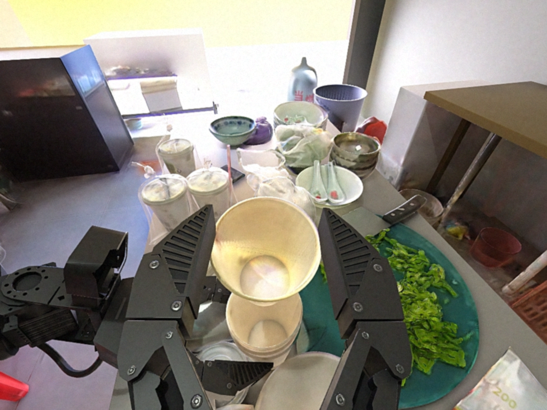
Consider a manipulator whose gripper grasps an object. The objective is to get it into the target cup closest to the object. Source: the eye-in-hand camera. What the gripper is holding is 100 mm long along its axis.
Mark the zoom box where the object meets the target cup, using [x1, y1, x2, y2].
[160, 140, 400, 380]
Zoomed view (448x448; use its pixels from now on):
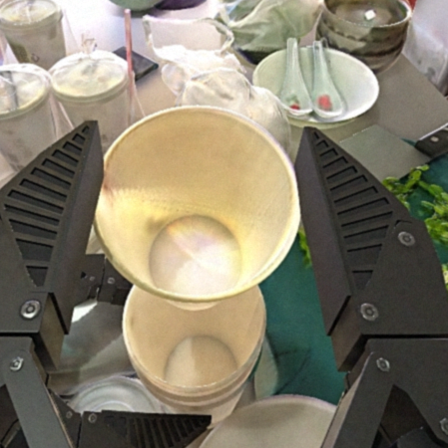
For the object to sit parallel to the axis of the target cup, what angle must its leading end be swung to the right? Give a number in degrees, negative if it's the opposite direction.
1
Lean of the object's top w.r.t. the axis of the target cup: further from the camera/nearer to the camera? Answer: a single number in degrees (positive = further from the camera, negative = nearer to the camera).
-16
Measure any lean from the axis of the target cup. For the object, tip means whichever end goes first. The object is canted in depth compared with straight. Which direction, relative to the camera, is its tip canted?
Away from the camera
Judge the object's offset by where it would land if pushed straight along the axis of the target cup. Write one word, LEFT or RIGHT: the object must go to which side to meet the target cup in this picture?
LEFT
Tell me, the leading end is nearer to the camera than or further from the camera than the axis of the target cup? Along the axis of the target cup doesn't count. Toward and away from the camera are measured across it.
further
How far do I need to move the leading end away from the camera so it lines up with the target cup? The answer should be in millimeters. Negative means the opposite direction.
-21.1
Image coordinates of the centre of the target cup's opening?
(194, 311)
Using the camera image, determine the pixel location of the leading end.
(194, 261)
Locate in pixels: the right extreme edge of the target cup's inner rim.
(261, 304)
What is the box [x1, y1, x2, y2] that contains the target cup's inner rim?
[125, 252, 261, 387]
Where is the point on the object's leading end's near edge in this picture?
(198, 310)
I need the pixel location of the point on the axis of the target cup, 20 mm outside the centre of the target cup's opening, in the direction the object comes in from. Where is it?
(192, 294)
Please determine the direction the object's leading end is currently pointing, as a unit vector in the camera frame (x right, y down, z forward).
[-0.04, 0.53, 0.85]
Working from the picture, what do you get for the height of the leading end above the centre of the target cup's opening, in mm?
16.8 mm
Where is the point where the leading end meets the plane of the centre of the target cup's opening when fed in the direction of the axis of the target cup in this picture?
(196, 276)
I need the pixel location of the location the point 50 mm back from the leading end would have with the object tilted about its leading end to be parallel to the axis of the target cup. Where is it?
(190, 207)
